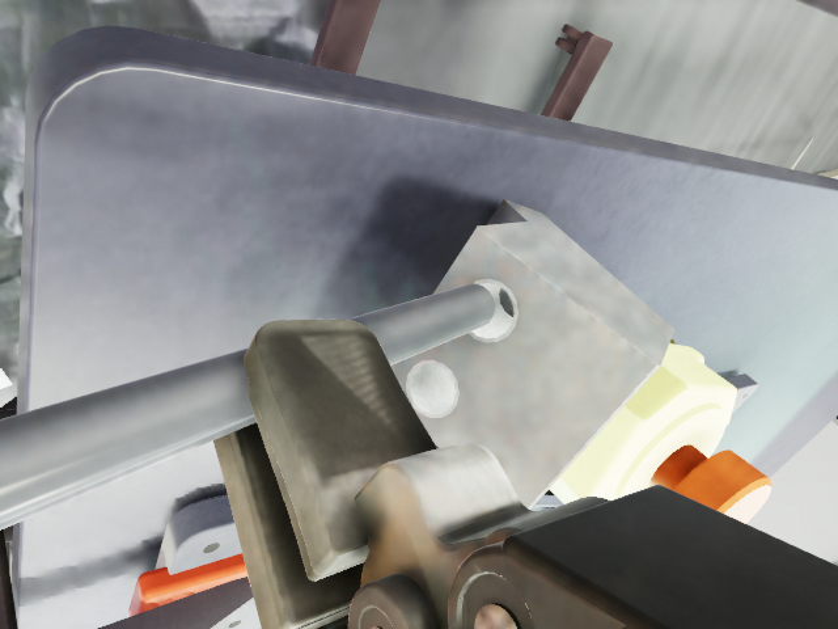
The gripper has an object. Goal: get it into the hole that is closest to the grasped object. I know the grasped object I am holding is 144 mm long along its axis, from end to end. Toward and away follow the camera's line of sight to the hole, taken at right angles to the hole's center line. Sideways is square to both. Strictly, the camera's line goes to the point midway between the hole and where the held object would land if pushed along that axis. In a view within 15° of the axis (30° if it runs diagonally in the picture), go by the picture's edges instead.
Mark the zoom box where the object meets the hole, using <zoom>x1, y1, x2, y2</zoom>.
<zoom>360, 220, 510, 370</zoom>
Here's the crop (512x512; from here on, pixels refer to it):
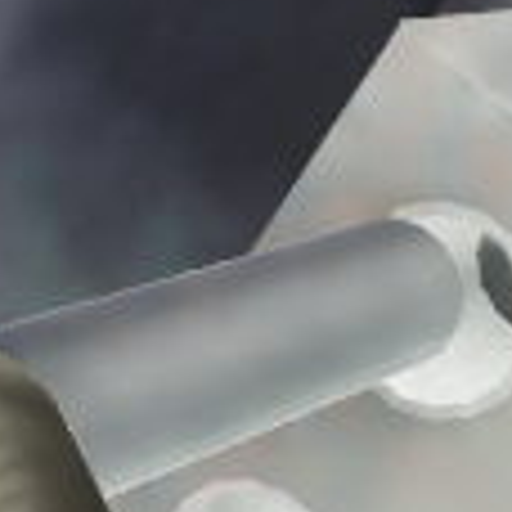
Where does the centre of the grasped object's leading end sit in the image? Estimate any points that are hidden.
(407, 290)
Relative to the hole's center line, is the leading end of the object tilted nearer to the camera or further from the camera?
nearer
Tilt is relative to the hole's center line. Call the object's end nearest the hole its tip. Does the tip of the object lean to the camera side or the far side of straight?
It leans to the camera side, by 8°.
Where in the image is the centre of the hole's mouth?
(437, 311)
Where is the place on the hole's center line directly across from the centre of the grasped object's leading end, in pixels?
(413, 322)
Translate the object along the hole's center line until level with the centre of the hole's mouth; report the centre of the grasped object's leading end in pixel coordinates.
(431, 280)
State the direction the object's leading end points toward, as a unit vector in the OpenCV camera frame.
[0.56, -0.19, 0.80]
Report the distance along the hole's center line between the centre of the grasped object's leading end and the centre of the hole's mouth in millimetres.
5 mm
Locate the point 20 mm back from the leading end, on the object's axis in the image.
(259, 344)
